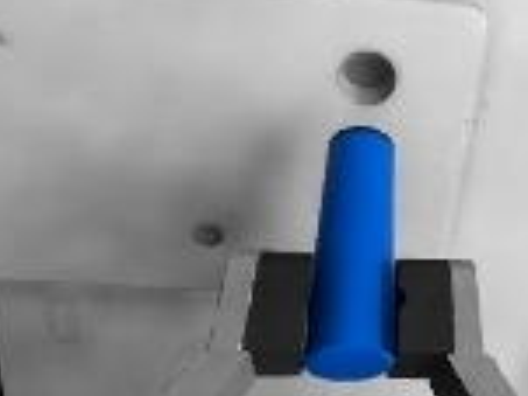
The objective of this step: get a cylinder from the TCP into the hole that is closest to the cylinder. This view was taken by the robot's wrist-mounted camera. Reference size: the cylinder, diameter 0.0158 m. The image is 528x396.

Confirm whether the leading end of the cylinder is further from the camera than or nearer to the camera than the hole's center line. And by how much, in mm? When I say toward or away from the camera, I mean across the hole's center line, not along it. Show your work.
Leading end at (361, 147), hole at (366, 79)
Gap along the axis ≈ 31.7 mm
Pushed straight in, it lands at (364, 94)
Its miss has a component of 15.3 px further from the camera
Scale that way ≈ 3.21 px/mm
Offset = 15.3 / 3.21 = 4.8 mm
=> Further, 4.8 mm
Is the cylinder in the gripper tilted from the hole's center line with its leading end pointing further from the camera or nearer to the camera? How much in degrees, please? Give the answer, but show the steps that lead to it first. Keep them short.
If it were straight, the cylinder would be seen about 29° from end-on
It's seen about 50° from end-on
Its tail end leans 50 - 29 = 21° further from the camera, so its leading end points nearer to the camera
=> Nearer, 21 deg
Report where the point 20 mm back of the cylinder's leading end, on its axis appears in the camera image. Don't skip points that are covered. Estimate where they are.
(356, 219)
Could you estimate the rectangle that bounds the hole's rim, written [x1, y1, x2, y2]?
[337, 51, 395, 106]
